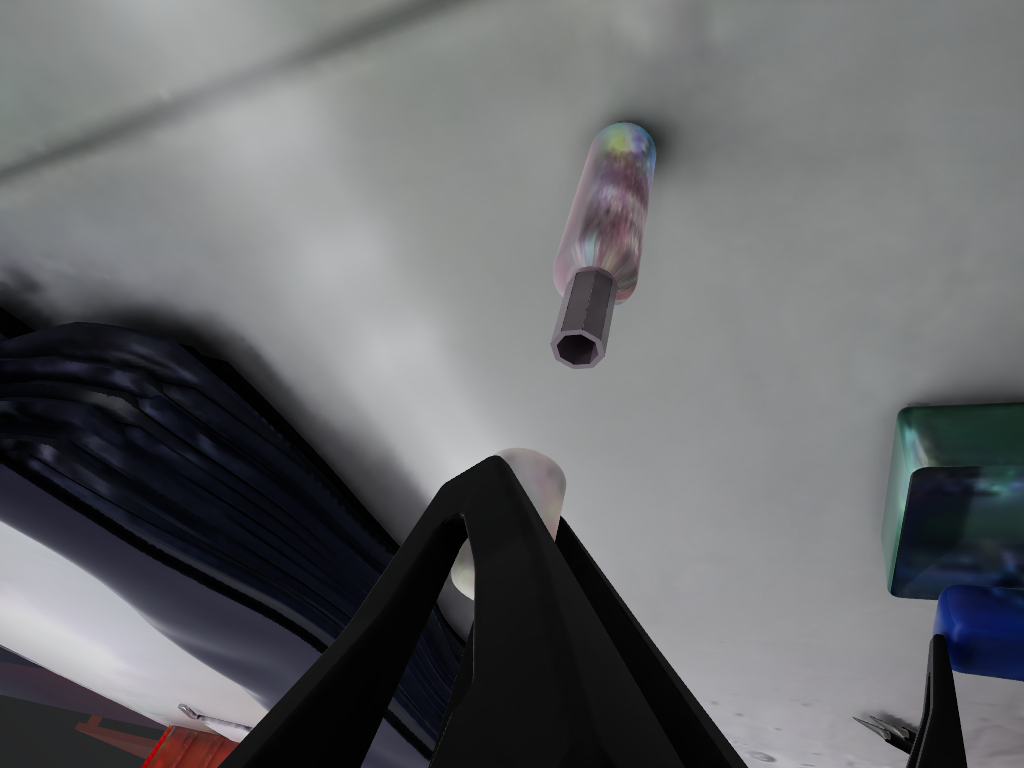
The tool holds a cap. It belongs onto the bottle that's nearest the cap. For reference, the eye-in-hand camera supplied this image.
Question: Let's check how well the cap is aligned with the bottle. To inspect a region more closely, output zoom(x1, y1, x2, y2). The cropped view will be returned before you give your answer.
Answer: zoom(390, 250, 680, 540)
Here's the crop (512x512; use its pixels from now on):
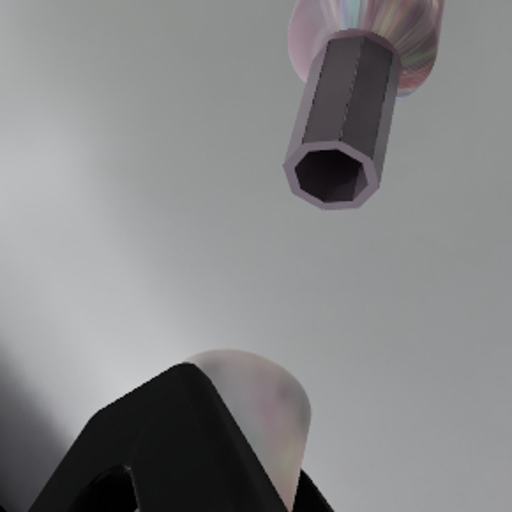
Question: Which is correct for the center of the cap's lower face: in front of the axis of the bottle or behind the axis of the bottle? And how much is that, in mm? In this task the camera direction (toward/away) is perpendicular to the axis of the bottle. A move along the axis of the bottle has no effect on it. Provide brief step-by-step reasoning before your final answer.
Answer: Leading end at (241, 393), bottle at (330, 176)
Gap along the axis ≈ 31.6 mm
Pushed straight on, it lands at (291, 203)
Its miss has a component of 35.9 px away from the viewer
Scale that way ≈ 5.39 px/mm
Offset = 35.9 / 5.39 = 6.7 mm
=> Behind, 6.7 mm
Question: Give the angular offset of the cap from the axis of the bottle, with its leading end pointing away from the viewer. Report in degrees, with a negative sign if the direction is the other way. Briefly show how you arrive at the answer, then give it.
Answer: If it were straight, the cap would be seen about 56° from end-on
It's seen about 53° from end-on
Its back end leans 56 - 53 = 3° toward the viewer, so its leading end points away from the viewer
=> +3
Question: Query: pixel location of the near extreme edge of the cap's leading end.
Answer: (252, 347)
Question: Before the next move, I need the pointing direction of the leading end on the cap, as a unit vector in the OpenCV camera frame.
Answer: [0.23, -0.67, 0.71]
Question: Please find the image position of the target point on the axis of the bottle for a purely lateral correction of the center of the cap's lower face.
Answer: (286, 369)
